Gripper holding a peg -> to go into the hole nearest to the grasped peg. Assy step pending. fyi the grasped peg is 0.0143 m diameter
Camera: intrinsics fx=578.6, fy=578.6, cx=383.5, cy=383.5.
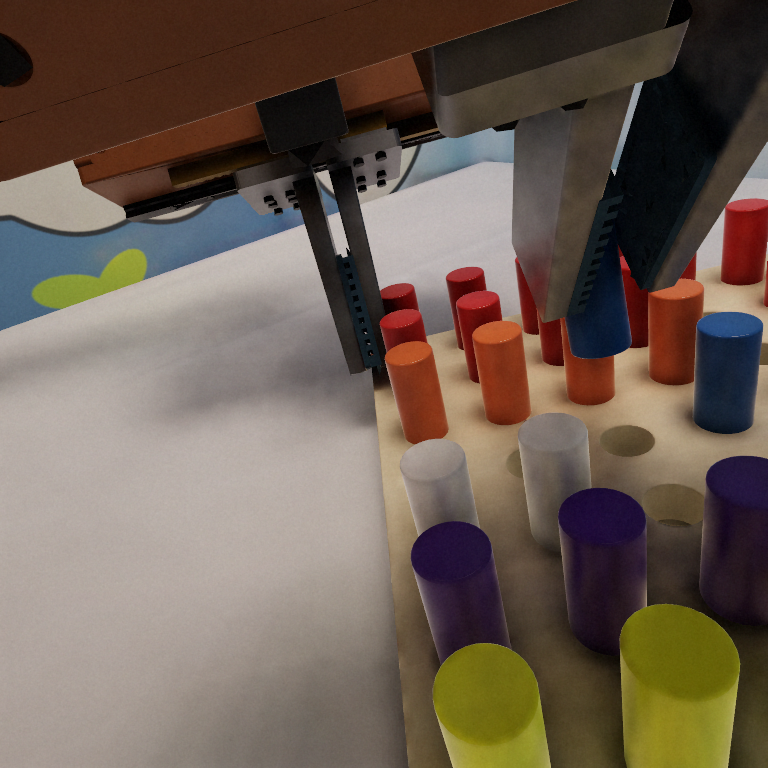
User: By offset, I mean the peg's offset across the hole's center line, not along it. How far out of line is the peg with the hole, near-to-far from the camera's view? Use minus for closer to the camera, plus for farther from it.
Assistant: -2.8 mm
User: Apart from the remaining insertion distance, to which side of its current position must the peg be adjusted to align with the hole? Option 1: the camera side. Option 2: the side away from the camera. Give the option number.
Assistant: 2
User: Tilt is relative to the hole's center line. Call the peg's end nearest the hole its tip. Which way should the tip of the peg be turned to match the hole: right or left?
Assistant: Left
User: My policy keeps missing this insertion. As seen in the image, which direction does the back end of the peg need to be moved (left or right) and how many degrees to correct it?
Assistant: Right, 6.0 degrees
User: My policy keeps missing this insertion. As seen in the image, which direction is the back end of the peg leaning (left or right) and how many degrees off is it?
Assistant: Left, 6.0 degrees
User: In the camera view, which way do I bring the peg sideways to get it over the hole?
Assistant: To the right
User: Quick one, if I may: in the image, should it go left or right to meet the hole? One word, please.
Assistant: right
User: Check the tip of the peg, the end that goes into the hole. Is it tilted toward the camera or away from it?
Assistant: Toward the camera
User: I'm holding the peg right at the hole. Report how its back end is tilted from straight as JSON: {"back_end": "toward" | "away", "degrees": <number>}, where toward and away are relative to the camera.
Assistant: {"back_end": "away", "degrees": 8.3}
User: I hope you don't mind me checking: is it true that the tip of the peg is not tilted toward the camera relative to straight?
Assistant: No
